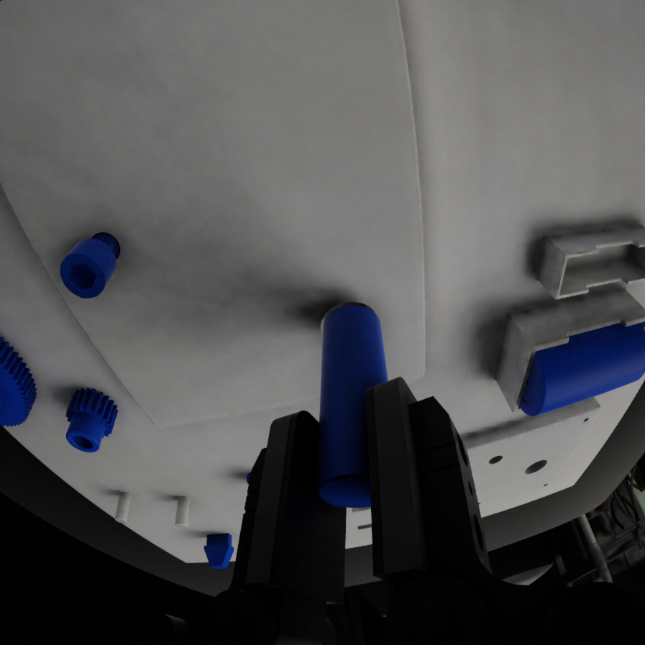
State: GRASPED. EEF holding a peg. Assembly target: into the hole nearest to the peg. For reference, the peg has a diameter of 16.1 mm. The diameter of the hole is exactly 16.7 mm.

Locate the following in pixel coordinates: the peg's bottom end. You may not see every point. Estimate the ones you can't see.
(351, 327)
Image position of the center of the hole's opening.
(349, 325)
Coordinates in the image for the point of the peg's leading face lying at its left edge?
(323, 331)
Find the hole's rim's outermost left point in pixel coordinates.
(321, 332)
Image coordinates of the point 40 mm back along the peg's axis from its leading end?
(357, 454)
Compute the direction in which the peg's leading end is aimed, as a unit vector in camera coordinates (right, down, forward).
[0.02, -0.69, 0.73]
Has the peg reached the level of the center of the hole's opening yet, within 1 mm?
No
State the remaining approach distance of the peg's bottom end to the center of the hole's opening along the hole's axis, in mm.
5.8 mm
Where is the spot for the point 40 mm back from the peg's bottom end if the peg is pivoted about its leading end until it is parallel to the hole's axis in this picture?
(381, 450)
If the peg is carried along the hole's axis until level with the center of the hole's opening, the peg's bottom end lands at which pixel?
(348, 314)
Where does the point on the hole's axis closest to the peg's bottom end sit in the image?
(352, 338)
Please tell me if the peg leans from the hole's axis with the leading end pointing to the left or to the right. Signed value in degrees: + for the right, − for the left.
7
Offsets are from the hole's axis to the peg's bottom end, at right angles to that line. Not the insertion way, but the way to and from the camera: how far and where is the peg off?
4.1 mm too close to the camera
